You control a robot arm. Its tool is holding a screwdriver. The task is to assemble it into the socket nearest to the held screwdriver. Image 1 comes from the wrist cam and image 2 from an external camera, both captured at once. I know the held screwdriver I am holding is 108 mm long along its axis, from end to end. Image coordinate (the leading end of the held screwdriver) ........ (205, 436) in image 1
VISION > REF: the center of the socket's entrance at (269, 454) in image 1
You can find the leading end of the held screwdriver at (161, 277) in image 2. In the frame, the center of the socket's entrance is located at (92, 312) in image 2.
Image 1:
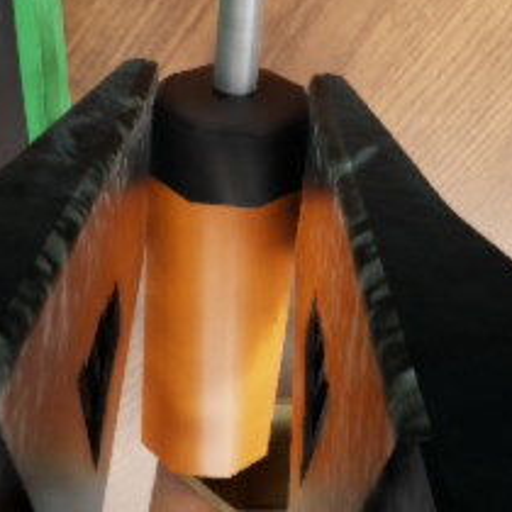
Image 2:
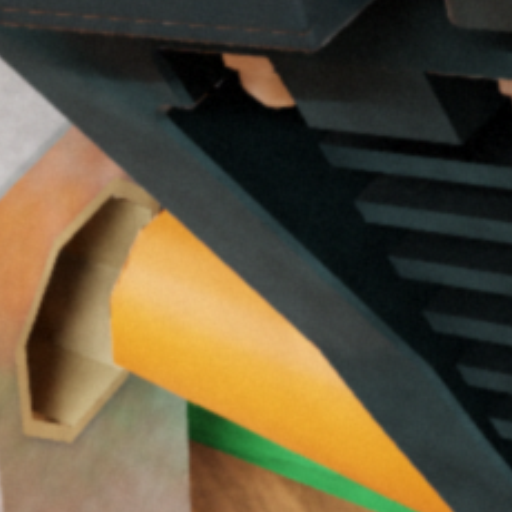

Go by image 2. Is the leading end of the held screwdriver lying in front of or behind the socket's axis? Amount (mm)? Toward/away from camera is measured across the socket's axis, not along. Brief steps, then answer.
Image 2: leading end at (161, 277), socket at (92, 312)
Image 1: leading end at (205, 436), socket at (269, 454)
Let g be the gap along the axis, d the offset away from image 2's camera, and s the offset downward in image 2
s ≈ -5.3 mm
In image 2 it looks 5.0 mm out along the axis: 0.91 g + 0.42 d + 0.01 s = 5.0
In image 1 it looks -9.4 mm across the axis (right is positive): -0.67 d + 0.74 s = -9.4
Solving: g = 1.8 mm, d = 8.2 mm
Answer: behind, 8.2 mm

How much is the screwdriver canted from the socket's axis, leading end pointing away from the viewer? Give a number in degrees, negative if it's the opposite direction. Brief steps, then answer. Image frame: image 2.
If it were straight, the screwdriver would be seen about 66° from end-on
It's seen about 63° from end-on
Its rear end leans 66 - 63 = 3° toward the viewer, so its leading end points away from the viewer
Answer: +3

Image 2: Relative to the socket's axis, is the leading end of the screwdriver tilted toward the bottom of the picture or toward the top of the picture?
up

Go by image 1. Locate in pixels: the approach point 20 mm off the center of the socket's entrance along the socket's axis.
(268, 367)

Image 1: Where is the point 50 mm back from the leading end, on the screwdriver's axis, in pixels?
(228, 166)

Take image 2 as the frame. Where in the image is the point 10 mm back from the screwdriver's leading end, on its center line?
(249, 317)

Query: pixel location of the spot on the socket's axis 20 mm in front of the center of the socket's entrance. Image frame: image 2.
(286, 383)

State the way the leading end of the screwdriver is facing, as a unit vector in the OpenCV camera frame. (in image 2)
[-0.75, -0.39, 0.54]

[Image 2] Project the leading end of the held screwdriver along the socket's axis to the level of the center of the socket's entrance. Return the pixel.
(146, 272)

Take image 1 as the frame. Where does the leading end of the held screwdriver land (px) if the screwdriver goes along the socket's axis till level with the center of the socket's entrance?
(205, 442)
